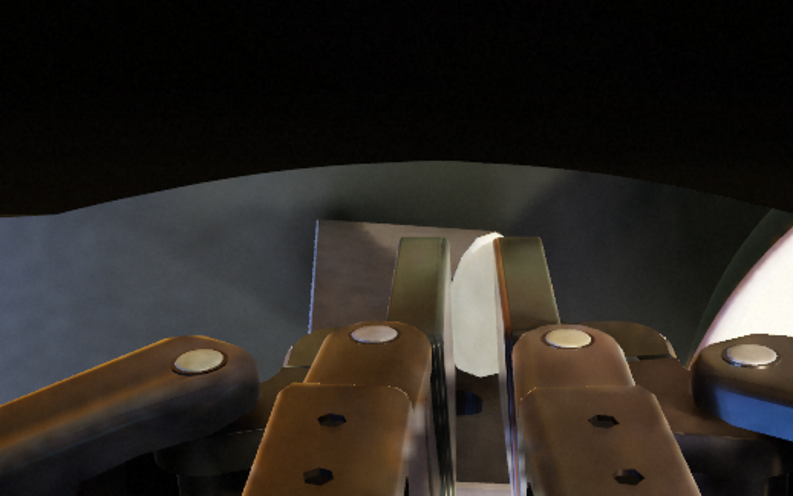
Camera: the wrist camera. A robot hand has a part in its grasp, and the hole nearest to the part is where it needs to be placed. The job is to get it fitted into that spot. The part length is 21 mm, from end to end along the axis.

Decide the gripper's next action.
Tilt the part's back end 7° toward the viewer, pivoting on its leading end. Move the part 7 mm to the left and 3 mm toward the viewer. Then push it straight in.

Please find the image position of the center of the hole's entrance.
[424, 400]

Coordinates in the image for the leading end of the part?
[479, 376]

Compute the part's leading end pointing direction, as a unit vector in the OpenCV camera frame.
[-0.10, 0.98, 0.19]

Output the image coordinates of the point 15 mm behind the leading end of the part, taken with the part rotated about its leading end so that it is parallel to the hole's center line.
[491, 278]

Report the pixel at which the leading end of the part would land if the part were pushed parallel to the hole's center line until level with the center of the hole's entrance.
[477, 394]
